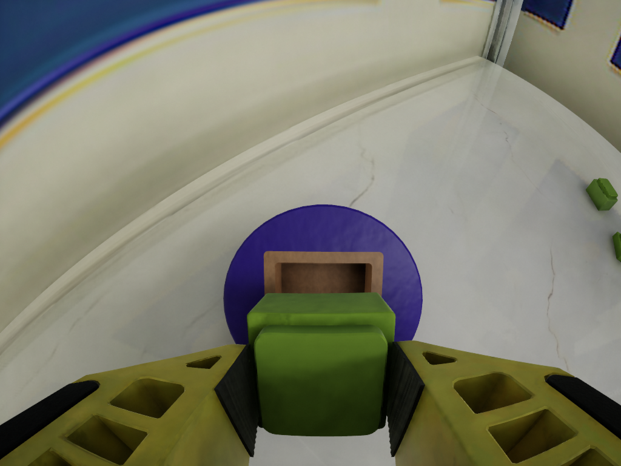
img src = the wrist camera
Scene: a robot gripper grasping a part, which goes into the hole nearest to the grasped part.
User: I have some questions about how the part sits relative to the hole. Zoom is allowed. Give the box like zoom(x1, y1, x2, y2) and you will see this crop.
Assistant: zoom(210, 230, 440, 460)
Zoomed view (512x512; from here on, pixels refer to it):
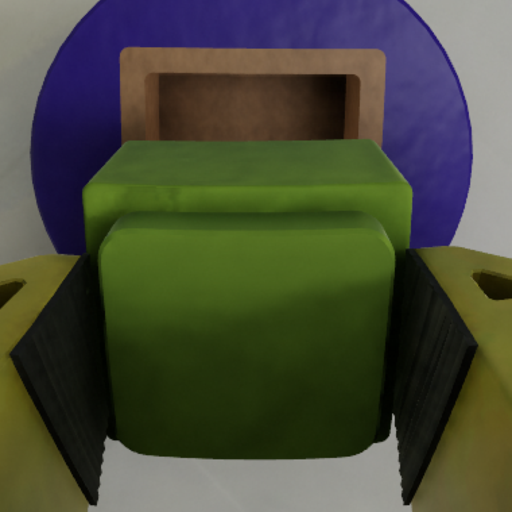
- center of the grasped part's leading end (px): (249, 259)
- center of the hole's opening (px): (251, 177)
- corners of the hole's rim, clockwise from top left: (144, 72), (360, 74), (349, 269), (149, 266)
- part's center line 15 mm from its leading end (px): (247, 314)
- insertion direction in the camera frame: [0.05, -0.07, 1.00]
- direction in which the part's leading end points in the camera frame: [0.05, -0.02, 1.00]
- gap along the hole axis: 20.8 mm
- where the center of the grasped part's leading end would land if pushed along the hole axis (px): (250, 200)
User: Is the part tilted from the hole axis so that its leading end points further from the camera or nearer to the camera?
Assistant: further
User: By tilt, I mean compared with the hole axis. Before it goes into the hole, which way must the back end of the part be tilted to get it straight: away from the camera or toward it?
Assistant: The back end must be tilted 3.1° away from the camera.
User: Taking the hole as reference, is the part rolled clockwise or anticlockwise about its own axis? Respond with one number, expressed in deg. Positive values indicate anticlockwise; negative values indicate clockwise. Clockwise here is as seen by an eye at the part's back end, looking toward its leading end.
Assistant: 1.2
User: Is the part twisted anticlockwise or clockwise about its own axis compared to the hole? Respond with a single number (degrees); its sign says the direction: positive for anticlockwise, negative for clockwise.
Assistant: 1.2
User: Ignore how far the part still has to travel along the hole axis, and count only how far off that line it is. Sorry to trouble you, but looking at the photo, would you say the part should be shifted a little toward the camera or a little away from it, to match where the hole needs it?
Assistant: toward
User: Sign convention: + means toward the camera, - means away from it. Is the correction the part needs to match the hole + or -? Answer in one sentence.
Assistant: The correction is +.
